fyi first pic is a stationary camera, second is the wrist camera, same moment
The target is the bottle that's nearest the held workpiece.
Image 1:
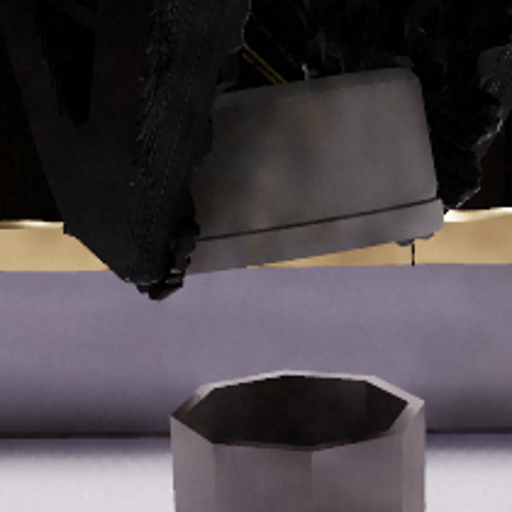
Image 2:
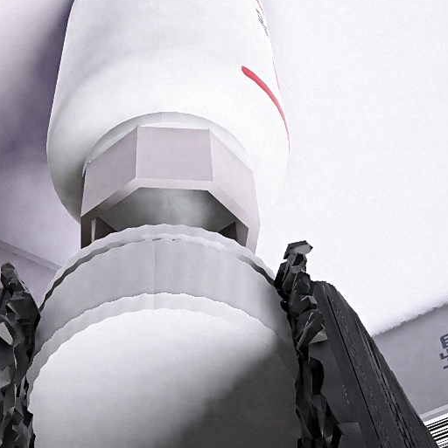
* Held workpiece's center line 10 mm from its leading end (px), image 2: (164, 390)

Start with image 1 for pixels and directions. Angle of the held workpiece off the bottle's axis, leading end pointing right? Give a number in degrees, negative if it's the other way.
7

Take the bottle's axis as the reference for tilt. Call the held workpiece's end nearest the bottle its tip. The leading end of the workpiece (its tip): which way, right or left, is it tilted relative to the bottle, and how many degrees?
Right, 7°
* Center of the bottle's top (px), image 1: (297, 408)
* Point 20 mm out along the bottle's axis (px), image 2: (169, 369)
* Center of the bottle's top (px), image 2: (168, 248)
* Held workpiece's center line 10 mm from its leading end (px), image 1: (270, 148)
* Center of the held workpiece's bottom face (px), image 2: (165, 336)
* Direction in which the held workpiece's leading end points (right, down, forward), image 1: [0.16, 0.98, 0.07]
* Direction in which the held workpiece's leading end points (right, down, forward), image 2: [0.02, -0.46, 0.89]
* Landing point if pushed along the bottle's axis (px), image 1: (291, 408)
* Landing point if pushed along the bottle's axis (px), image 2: (164, 246)

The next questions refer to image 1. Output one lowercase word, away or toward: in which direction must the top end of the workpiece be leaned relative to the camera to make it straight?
toward

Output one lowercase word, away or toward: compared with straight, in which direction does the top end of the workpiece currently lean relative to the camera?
away

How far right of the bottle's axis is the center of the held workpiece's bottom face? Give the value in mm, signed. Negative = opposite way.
-1
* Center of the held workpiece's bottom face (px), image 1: (287, 253)
